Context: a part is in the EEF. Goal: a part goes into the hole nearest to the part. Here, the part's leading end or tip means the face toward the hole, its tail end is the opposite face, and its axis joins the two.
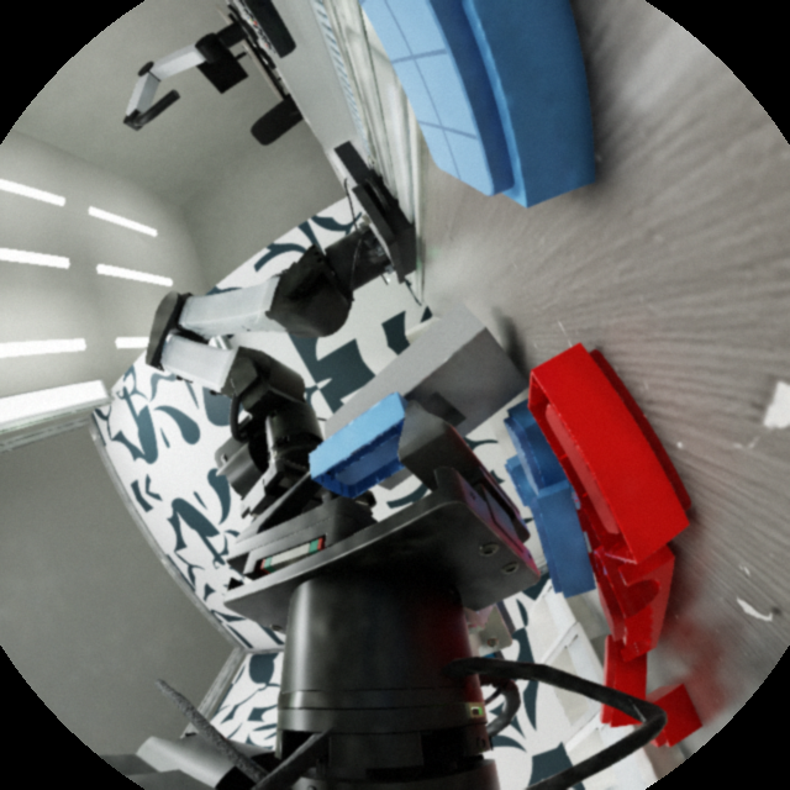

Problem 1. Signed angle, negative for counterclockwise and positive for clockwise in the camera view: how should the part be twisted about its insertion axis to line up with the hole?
-6°
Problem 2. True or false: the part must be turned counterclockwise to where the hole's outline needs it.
True
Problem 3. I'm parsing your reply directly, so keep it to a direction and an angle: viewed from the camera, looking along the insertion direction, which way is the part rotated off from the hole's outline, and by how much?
clockwise 6°
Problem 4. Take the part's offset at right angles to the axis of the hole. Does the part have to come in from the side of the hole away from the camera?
No
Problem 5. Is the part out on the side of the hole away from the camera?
No
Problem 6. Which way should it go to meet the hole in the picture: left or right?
Right
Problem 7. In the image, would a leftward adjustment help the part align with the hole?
No
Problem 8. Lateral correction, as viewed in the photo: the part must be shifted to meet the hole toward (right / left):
Right
